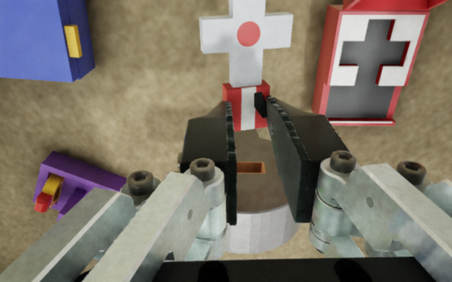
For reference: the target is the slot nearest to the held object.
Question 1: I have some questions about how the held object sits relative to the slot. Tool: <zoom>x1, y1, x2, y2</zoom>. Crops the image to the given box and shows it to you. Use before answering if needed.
<zoom>160, 0, 420, 260</zoom>
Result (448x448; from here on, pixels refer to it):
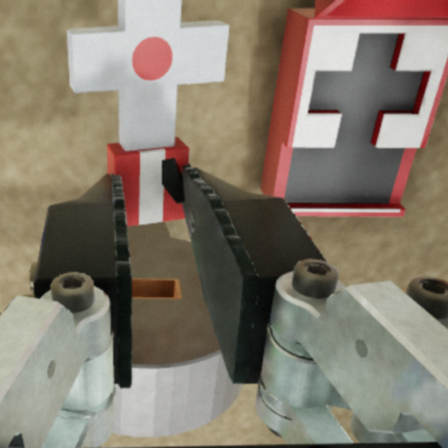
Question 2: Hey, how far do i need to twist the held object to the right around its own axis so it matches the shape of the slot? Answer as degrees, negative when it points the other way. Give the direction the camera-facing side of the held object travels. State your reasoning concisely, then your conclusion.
Across its leading end, its midline runs from (111, 221) to (179, 212)
Matched to the slot, that would run from (110, 216) to (181, 216)
So it's rolled about 15° to the right
Answer: -15
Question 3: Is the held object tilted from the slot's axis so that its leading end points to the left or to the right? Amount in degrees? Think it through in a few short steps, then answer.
Leading end at (146, 216)
30 mm back along its center line: (148, 98)
If it were straight, that would be at (150, 98)
The difference has a component of 1.4 px to the left
At about 4.49 px/mm, that's 1.4 / 4.49 = 0.3 mm
Its rear end leans asin(0.3 / 30) = 1° that way, so its leading end points to the right
Answer: 1° right
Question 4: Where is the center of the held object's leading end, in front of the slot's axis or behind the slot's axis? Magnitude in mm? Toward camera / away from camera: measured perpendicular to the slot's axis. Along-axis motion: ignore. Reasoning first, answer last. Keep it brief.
Leading end at (146, 216), slot at (143, 288)
Gap along the axis ≈ 27.6 mm
Pushed straight in, it lands at (143, 303)
Its miss has a component of 15.7 px toward the viewer
Scale that way ≈ 2.08 px/mm
Offset = 15.7 / 2.08 = 7.5 mm
Answer: 7.5 mm in front
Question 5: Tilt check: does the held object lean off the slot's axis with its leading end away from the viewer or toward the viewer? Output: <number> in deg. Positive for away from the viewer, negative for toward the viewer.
1
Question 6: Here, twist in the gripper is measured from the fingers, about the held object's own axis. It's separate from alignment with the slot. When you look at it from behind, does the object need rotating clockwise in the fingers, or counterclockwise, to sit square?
clockwise
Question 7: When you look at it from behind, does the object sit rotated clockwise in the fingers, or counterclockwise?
counterclockwise
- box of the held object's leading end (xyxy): [107, 205, 185, 228]
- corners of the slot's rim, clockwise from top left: (111, 279), (174, 280), (177, 297), (111, 296)
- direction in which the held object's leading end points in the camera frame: [0.01, 0.85, 0.52]
